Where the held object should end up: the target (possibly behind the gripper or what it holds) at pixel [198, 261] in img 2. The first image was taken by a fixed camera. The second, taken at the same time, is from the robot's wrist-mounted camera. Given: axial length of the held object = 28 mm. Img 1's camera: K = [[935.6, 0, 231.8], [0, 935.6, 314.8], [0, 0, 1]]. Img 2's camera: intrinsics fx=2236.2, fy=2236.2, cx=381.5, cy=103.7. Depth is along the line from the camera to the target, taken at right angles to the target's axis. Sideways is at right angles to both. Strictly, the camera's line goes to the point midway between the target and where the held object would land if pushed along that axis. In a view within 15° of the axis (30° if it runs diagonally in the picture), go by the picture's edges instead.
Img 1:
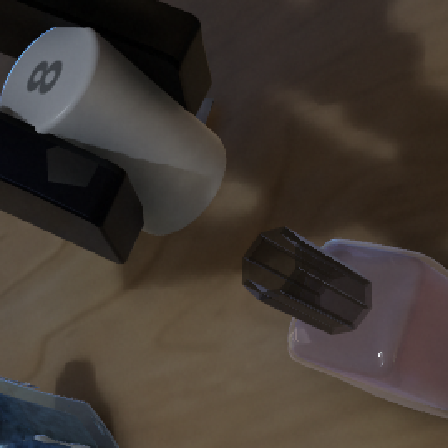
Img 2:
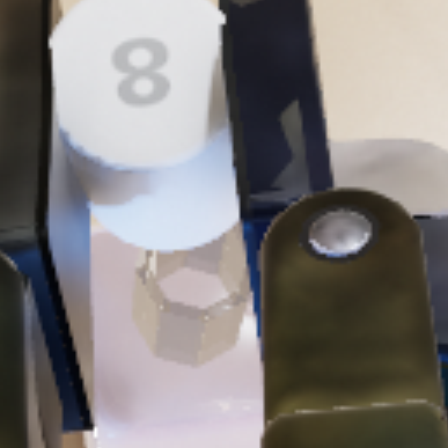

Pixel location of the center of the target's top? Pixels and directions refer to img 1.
[271, 263]
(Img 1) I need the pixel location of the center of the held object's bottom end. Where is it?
[177, 181]
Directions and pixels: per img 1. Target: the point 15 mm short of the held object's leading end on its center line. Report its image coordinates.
[109, 128]
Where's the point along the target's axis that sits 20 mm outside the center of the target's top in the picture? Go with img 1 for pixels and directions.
[197, 223]
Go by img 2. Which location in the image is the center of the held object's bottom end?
[170, 160]
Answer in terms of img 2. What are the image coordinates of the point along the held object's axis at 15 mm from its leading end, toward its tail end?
[155, 115]
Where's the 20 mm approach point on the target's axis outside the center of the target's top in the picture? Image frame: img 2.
[206, 212]
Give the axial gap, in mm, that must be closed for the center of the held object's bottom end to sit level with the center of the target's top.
30 mm
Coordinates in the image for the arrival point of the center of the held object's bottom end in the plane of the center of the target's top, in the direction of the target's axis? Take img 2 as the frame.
[162, 238]
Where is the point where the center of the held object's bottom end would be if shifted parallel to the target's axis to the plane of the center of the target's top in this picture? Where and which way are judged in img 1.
[290, 247]
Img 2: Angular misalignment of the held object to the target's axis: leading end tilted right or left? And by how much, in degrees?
6.5° right
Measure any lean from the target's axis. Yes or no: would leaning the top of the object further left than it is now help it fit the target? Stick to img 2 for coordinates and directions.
no
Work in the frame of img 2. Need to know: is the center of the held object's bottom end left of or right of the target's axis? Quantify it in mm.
4 mm left
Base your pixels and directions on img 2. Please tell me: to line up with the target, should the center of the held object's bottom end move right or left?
right
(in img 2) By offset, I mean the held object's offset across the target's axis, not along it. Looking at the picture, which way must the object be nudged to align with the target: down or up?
Down
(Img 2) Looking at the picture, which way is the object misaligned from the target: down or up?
Up
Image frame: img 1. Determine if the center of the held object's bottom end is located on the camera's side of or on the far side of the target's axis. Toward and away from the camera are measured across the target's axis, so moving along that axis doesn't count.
camera's side
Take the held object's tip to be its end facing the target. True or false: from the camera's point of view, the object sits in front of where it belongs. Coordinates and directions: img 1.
True
